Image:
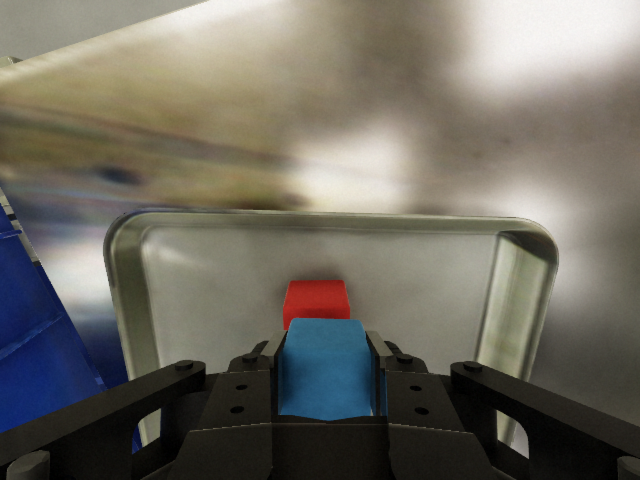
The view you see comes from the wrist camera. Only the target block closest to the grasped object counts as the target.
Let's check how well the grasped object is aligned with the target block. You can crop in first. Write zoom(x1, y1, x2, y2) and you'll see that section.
zoom(250, 270, 430, 450)
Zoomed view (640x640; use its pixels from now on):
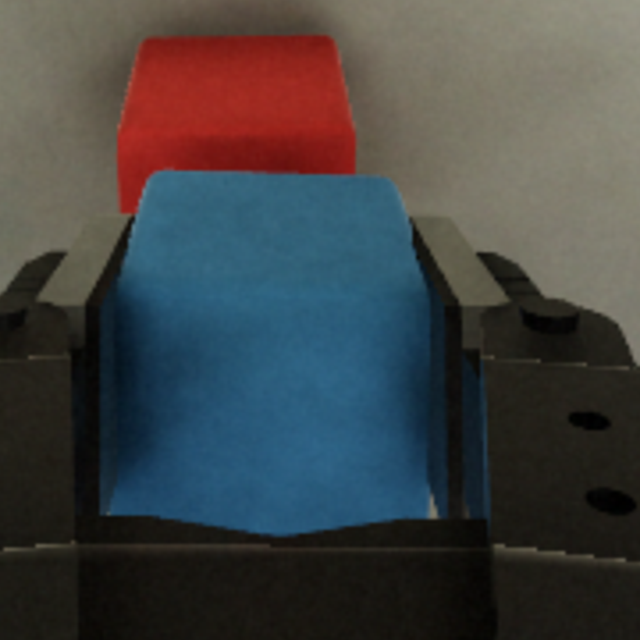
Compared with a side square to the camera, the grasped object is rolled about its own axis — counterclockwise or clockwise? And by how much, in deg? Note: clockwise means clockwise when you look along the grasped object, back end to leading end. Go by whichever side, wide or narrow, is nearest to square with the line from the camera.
2.0° clockwise
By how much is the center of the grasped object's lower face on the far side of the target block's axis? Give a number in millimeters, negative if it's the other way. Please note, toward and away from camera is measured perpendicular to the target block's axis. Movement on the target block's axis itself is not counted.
-1.6
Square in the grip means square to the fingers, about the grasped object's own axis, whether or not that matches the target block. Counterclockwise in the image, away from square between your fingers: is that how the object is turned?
No
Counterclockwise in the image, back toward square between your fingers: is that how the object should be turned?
Yes
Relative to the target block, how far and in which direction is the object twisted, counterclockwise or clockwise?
It's twisted 2.1° clockwise.
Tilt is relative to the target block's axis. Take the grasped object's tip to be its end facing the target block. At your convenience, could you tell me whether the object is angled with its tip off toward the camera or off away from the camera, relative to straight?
Away
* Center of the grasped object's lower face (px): (268, 299)
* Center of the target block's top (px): (237, 251)
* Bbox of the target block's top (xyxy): [115, 134, 355, 359]
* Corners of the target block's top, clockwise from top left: (115, 137), (355, 134), (351, 356), (128, 359)
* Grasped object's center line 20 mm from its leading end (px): (269, 383)
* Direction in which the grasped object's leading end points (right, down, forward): [0.01, -0.10, 0.99]
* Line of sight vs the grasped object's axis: 27.7°
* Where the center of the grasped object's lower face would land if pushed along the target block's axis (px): (266, 241)
